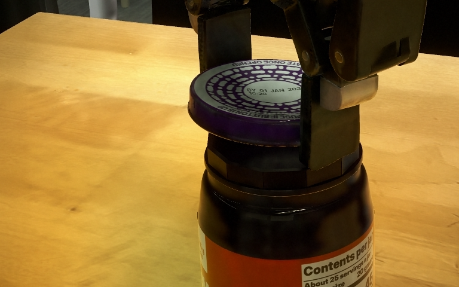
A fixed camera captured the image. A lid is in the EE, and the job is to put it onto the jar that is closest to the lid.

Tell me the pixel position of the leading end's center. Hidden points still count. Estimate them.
(273,110)

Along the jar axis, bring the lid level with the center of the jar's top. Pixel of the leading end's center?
(274,127)

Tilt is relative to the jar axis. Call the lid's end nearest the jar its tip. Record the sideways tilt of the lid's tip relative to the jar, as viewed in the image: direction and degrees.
Left, 5°

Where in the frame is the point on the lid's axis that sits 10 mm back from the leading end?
(274,86)

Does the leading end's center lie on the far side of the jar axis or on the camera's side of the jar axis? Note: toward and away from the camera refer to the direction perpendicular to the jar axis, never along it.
Far side

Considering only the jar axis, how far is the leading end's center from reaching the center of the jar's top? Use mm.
7.5 mm

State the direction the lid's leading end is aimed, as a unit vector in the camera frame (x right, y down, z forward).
[-0.03, 0.90, 0.43]

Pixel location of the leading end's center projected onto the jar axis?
(281,117)

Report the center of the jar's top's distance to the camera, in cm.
38.8 cm

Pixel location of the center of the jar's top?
(282,134)

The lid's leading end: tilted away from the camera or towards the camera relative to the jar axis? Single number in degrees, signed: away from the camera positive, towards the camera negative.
-2

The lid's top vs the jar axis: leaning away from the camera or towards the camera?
Away

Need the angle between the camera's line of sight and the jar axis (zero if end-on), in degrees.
63
